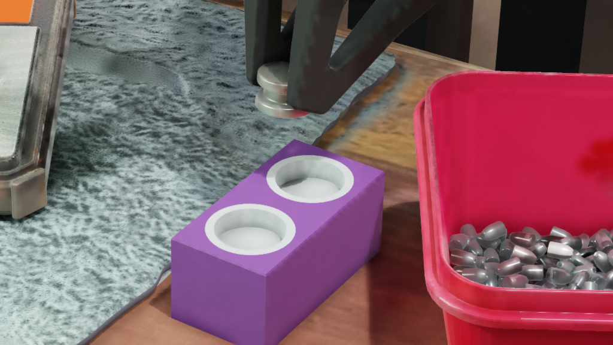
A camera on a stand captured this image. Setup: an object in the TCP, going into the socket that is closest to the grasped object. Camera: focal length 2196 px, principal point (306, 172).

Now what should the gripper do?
Tilt the object's tail end 3° to the left and 5° nearer to the camera, pivoting on its bottom. Shift the object 8 mm to the right and 4 mm nearer to the camera. Then slide it straight in.

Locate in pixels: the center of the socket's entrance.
(310, 178)

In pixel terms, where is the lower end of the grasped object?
(283, 106)

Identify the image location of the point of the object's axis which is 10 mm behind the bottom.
(286, 75)

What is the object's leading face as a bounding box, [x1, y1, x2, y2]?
[254, 93, 313, 119]

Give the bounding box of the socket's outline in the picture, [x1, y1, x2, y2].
[274, 159, 345, 198]

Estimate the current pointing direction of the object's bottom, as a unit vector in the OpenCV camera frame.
[-0.08, 0.89, 0.46]

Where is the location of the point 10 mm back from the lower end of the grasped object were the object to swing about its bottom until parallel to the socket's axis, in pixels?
(284, 76)

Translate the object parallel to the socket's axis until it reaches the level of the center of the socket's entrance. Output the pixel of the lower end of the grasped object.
(282, 170)
